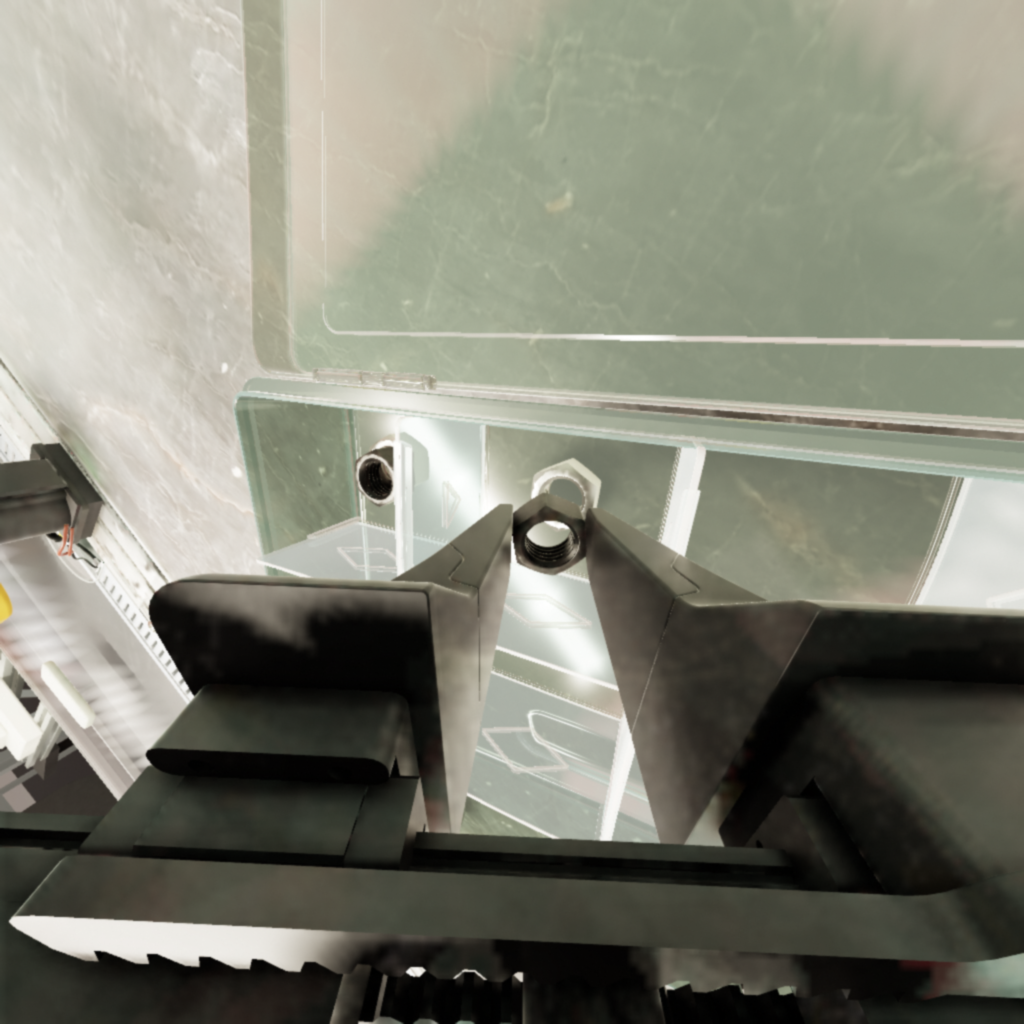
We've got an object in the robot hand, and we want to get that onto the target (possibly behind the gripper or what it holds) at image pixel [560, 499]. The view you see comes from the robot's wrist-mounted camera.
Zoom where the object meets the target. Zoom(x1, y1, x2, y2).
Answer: zoom(480, 390, 660, 570)
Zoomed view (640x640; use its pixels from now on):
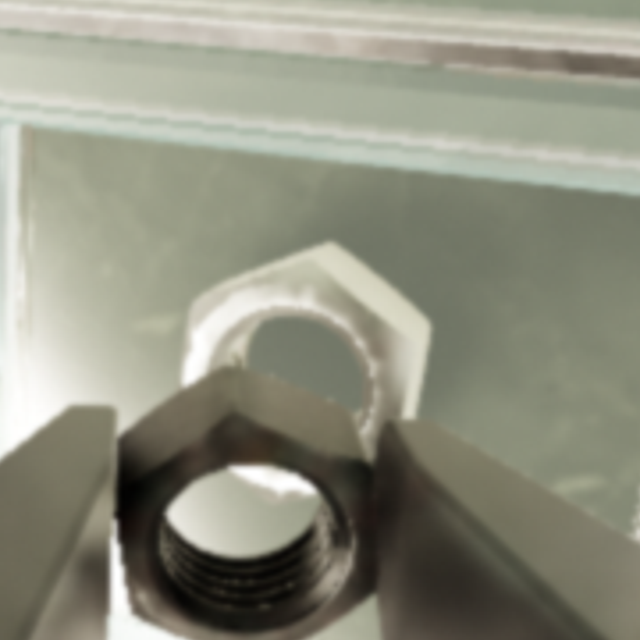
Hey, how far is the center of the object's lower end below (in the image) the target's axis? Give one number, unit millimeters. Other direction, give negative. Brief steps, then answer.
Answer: Leading end at [239, 480], target at [287, 389]
Gap along the axis ≈ 17.7 mm
Pushed straight on, it lands at [289, 423]
Its miss has a component of 33.9 px toward the bottom of the picture
Scale that way ≈ 9.56 px/mm
Offset = 33.9 / 9.56 = 3.5 mm
Answer: 3.5
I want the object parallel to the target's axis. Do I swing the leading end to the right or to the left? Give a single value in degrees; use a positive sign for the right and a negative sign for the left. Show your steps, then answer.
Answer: Leading end at [239, 480]
10 mm back along its center line: [247, 539]
If it were straight, that would be at [204, 519]
The difference has a component of 40.9 px to the right
At about 11.92 px/mm, that's 40.9 / 11.92 = 3.4 mm
Its back end leans asin(3.4 / 10) = 20° that way, so its leading end points to the left
Answer: 20
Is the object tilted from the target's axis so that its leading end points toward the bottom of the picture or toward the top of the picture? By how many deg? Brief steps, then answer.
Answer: Leading end at [239, 480]
10 mm back along its center line: [247, 539]
If it were straight, that would be at [204, 519]
The difference has a component of 17.0 px toward the bottom of the picture
At about 11.38 px/mm, that's 17.0 / 11.38 = 1.5 mm
Its back end leans asin(1.5 / 10) = 9° that way, so its leading end points toward the top of the picture
Answer: Up, 9 deg
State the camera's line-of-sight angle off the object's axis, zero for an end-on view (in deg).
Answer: 29 deg
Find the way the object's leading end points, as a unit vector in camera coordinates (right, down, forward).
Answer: [0.02, -0.45, 0.89]
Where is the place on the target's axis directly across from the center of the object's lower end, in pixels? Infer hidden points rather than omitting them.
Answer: [237, 441]
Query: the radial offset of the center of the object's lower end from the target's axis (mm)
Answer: 3.6 mm
